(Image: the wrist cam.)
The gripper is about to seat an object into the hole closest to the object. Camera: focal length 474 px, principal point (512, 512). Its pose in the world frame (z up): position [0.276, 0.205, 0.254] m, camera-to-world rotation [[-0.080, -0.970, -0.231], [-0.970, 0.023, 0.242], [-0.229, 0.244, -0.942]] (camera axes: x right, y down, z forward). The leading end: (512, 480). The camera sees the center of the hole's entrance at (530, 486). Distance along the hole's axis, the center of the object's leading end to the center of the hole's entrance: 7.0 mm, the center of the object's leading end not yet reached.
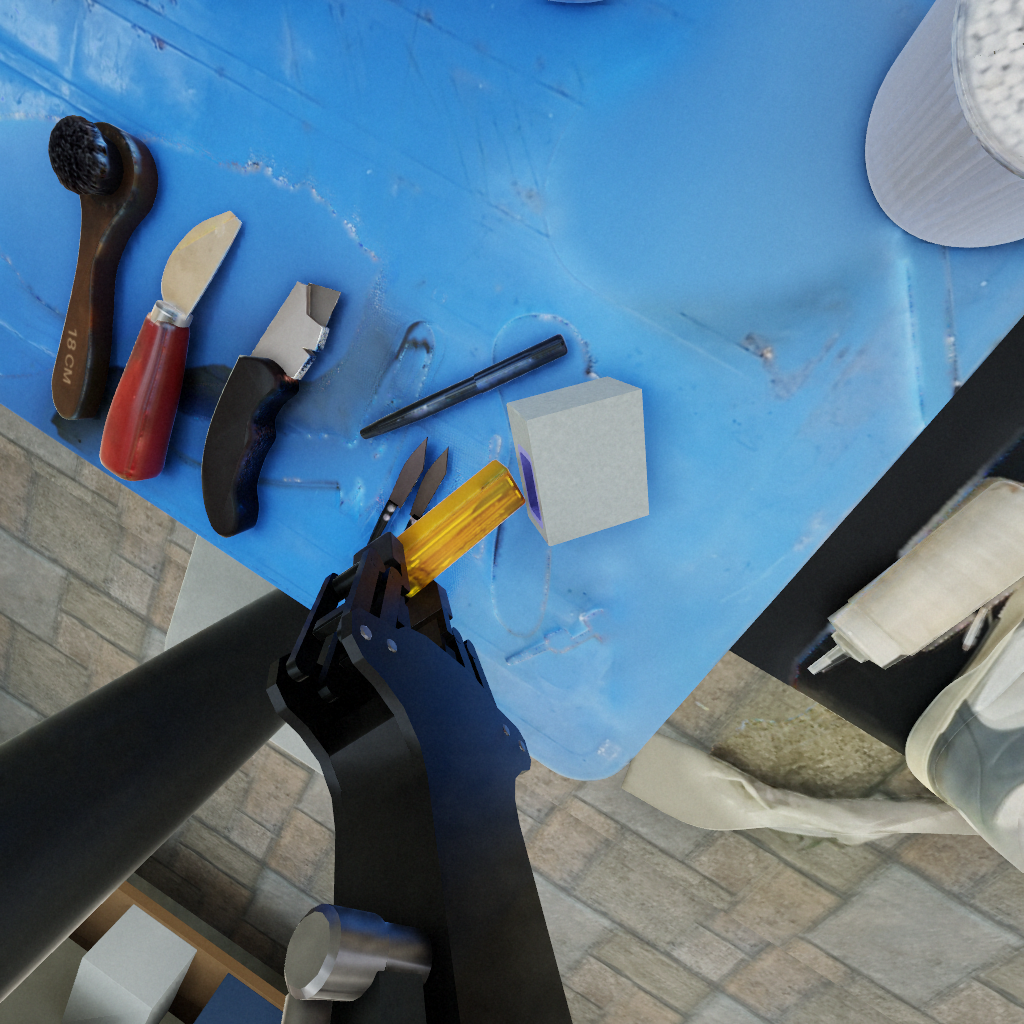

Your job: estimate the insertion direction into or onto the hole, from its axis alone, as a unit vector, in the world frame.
[0.17, -0.89, -0.43]
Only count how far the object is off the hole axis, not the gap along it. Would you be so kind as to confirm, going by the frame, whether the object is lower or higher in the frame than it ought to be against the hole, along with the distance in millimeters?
Higher, 4.9 mm
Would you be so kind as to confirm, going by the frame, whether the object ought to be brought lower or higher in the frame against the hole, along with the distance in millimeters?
Lower, 4.9 mm
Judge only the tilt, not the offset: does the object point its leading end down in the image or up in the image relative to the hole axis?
up
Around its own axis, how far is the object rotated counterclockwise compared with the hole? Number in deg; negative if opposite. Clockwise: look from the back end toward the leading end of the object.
-13
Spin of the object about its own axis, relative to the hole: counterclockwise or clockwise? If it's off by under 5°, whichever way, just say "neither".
clockwise
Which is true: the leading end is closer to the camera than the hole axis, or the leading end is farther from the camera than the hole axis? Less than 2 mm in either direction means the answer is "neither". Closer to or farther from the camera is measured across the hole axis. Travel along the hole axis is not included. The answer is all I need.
neither
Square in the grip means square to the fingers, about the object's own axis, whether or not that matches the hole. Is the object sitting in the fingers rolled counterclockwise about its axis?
no
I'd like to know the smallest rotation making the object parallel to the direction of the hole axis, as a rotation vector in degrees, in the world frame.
[-6, 9, -20]
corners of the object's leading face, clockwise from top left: (495, 456), (508, 466), (528, 502), (515, 491)
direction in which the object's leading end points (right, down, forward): [0.76, -0.63, 0.14]
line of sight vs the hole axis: 78°
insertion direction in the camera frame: [0.95, -0.29, 0.16]
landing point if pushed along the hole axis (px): (527, 475)
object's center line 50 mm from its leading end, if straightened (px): (397, 513)
